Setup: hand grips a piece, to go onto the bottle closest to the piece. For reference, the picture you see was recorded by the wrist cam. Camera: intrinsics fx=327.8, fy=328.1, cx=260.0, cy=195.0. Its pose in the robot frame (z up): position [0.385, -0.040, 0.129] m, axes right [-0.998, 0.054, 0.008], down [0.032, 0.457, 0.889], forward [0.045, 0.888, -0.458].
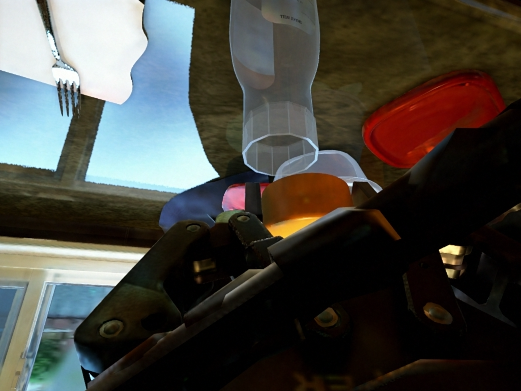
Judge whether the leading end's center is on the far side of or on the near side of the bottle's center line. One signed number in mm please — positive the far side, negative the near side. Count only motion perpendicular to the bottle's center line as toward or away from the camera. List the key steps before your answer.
Leading end at (304, 194), bottle at (280, 156)
Gap along the axis ≈ 21.1 mm
Pushed straight on, it lands at (302, 160)
Its miss has a component of 6.0 px to the far side
Scale that way ≈ 1.02 px/mm
Offset = 6.0 / 1.02 = 5.9 mm
So: 5.9
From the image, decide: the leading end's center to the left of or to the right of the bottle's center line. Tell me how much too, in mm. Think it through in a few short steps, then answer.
Leading end at (304, 194), bottle at (280, 156)
Gap along the axis ≈ 21.1 mm
Pushed straight on, it lands at (302, 160)
Its miss has a component of 21.3 px right
Scale that way ≈ 1.86 px/mm
Offset = 21.3 / 1.86 = 11.5 mm
So: 11.5 mm right
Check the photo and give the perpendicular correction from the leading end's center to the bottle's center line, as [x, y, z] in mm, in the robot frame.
[11.8, -5.1, 0.0]
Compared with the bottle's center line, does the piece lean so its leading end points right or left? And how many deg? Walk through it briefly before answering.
Leading end at (304, 194)
10 mm back along its center line: (306, 212)
If it were straight, that would be at (306, 212)
The difference has a component of 0.4 px right
At about 2.0 px/mm, that's 0.4 / 2.0 = 0.2 mm
Its tail end leans asin(0.2 / 10) = 1° that way, so its leading end points left
So: 1° left
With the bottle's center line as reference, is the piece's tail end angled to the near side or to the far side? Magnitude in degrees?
0°
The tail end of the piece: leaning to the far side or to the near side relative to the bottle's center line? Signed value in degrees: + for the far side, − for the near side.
0
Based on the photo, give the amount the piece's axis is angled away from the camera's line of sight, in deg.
63
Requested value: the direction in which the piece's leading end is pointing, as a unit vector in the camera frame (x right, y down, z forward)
[-0.03, -0.89, 0.45]
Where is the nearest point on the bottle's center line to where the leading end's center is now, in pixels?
(282, 191)
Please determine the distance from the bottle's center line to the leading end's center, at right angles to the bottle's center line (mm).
12.9
